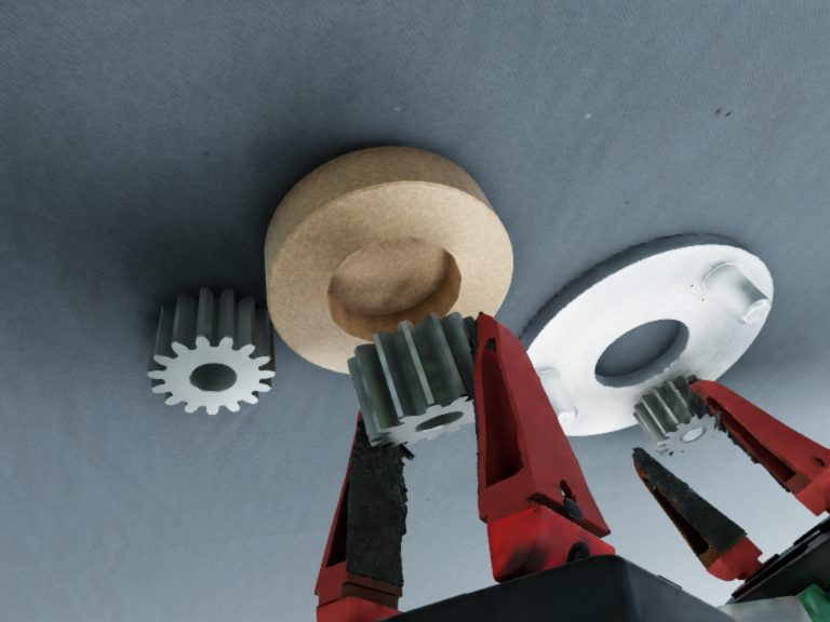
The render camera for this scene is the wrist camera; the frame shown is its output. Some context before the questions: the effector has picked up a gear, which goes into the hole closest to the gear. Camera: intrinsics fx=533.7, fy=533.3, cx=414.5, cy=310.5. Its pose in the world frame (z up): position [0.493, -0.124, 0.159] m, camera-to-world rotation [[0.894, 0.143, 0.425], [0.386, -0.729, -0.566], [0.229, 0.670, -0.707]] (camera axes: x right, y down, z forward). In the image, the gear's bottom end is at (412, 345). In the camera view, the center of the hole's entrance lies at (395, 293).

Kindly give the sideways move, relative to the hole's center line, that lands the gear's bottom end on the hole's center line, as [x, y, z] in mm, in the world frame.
[-0.3, 0.0, 0.0]
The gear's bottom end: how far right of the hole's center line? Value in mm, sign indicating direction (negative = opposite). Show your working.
Leading end at (412, 345), hole at (395, 293)
Gap along the axis ≈ 25.0 mm
Pushed straight in, it lands at (396, 294)
Its miss has a component of 0.6 px right
Scale that way ≈ 2.9 px/mm
Offset = 0.6 / 2.9 = 0.2 mm
So: 0.2
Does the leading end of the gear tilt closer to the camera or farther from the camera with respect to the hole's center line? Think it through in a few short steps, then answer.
If it were straight, the gear would be seen about 49° from end-on
It's seen about 69° from end-on
Its rear end leans 69 - 49 = 20° farther from the camera, so its leading end points closer to the camera
So: closer
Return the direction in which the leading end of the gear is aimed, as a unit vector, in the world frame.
[-0.22, 0.27, -0.94]
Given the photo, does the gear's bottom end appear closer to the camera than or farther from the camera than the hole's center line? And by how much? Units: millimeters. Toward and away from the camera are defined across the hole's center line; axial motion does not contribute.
0.2 mm farther
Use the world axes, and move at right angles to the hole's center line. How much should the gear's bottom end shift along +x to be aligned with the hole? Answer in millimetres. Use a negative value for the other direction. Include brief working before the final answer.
Move right ≈ -0.2 mm, along [0.82, 0.57, 0.00]
Move farther from the camera ≈ -0.2 mm, along [0.57, -0.82, 0.00]
x: -0.2 × 0.82 + -0.2 × 0.57 = -0.3 mm
So: -0.3
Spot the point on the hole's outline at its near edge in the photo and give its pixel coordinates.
(378, 240)
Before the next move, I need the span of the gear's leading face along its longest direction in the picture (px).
135
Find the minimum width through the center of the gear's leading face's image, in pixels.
49
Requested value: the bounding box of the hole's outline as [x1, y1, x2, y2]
[326, 237, 461, 342]
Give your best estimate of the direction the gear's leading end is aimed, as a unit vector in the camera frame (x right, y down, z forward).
[-0.31, -0.86, 0.41]
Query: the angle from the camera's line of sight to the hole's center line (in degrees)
43
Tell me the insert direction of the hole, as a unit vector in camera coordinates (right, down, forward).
[-0.23, -0.67, 0.71]
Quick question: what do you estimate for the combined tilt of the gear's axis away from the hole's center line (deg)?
21
